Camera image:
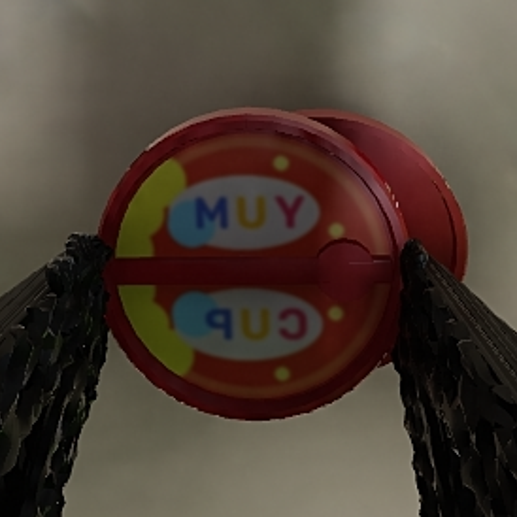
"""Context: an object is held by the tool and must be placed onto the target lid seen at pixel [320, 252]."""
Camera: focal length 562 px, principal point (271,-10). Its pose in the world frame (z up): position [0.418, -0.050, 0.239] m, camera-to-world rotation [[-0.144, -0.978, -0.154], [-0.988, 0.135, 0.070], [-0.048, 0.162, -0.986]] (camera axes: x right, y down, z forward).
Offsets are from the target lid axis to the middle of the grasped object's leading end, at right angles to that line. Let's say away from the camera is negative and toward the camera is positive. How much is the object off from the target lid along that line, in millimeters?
+3.1 mm
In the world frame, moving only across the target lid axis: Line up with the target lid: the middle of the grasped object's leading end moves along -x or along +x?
-x
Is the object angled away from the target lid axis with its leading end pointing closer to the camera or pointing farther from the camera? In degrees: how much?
5 degrees farther
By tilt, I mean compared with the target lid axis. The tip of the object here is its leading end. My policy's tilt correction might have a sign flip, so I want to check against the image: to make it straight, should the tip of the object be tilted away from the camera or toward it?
The tip should be tilted toward the camera.
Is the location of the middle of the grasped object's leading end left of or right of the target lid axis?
left
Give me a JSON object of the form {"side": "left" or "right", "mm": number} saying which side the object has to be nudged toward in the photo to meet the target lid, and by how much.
{"side": "right", "mm": 11.4}
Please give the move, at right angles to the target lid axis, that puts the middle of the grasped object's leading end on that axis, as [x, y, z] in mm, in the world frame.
[-5.0, -10.7, 0.0]
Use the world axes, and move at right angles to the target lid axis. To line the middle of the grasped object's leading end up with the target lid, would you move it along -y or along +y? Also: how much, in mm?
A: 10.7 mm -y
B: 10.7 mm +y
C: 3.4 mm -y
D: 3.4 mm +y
A
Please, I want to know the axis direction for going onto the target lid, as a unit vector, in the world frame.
[0.00, 0.00, -1.00]
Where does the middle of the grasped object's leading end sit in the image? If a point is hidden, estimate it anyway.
(253,257)
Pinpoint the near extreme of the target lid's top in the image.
(326,115)
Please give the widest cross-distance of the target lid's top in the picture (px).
287
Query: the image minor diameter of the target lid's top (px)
257
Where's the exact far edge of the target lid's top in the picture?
(315,378)
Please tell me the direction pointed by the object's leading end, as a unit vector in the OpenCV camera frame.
[0.04, -0.07, 1.00]
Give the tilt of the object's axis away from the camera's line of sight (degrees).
30
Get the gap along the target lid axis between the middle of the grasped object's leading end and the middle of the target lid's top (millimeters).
6.9
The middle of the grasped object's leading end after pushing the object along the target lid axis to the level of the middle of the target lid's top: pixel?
(256,233)
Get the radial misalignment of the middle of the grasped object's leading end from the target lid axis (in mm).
11.8
